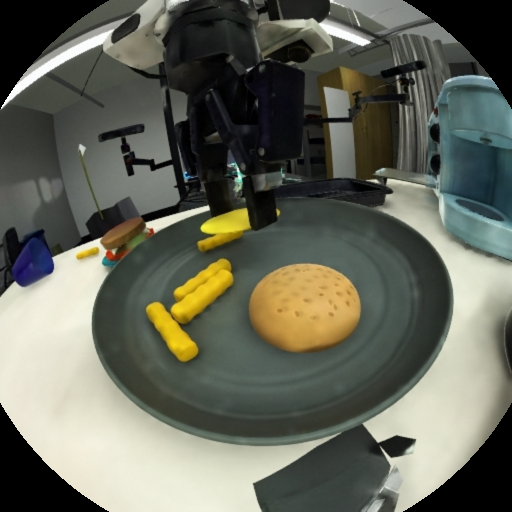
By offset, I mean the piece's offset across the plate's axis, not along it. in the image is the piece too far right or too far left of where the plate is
too far left
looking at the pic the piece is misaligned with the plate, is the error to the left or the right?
to the left
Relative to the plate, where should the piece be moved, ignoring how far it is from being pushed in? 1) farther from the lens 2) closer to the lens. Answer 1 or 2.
2
